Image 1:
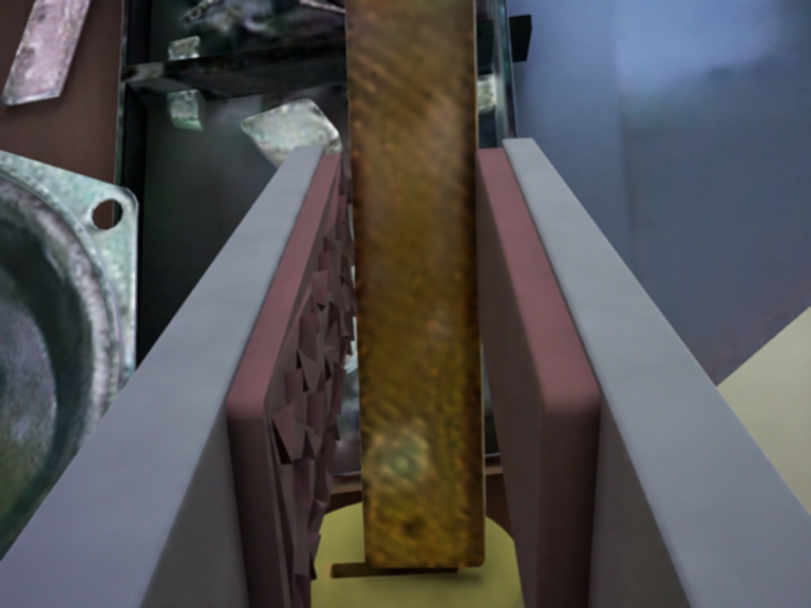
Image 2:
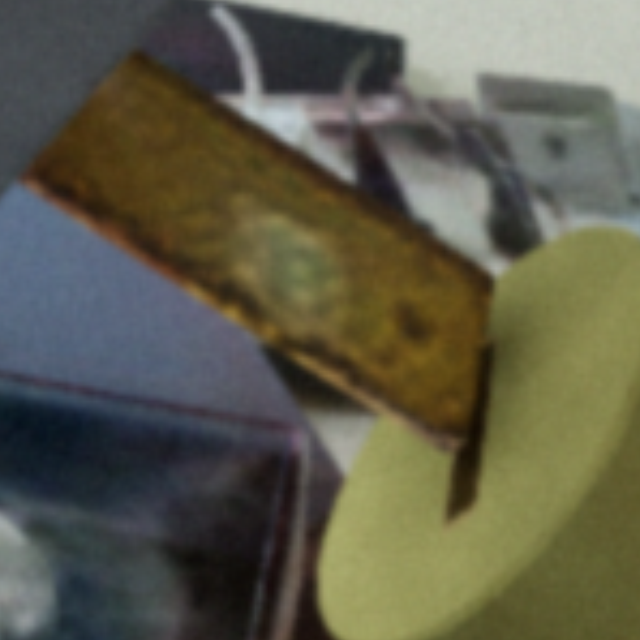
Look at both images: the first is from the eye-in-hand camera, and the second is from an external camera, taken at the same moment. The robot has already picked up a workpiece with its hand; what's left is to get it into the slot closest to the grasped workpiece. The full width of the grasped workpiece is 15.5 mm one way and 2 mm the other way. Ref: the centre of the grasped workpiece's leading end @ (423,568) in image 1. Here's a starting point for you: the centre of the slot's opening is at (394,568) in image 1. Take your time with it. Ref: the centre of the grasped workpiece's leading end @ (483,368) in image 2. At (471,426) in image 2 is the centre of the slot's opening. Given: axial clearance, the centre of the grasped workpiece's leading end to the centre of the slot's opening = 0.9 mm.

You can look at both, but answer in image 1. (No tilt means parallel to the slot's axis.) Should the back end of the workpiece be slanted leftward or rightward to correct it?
It should be slanted leftward.
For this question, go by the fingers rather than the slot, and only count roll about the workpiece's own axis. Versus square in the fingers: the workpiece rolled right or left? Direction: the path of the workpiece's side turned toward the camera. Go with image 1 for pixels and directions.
left
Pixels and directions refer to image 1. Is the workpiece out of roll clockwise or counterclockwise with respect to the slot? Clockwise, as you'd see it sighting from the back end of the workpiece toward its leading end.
clockwise
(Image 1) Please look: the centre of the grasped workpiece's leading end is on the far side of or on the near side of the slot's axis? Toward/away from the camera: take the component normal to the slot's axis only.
near side
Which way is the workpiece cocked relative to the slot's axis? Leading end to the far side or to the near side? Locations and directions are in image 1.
near side
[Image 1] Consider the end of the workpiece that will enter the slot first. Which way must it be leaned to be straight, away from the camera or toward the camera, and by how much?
Away from the camera, 6°
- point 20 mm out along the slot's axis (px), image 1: (382,430)
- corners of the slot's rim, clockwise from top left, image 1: (331,563), (457,557), (458,572), (329,578)
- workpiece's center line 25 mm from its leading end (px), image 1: (417,381)
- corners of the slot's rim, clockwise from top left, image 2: (467,361), (496,337), (475,504), (443,527)
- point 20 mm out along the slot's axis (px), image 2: (232,254)
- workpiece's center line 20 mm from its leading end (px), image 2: (235,212)
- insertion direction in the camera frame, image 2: [0.79, 0.59, 0.16]
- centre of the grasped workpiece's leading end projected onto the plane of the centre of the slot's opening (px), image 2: (492,376)
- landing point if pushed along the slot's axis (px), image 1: (424,574)
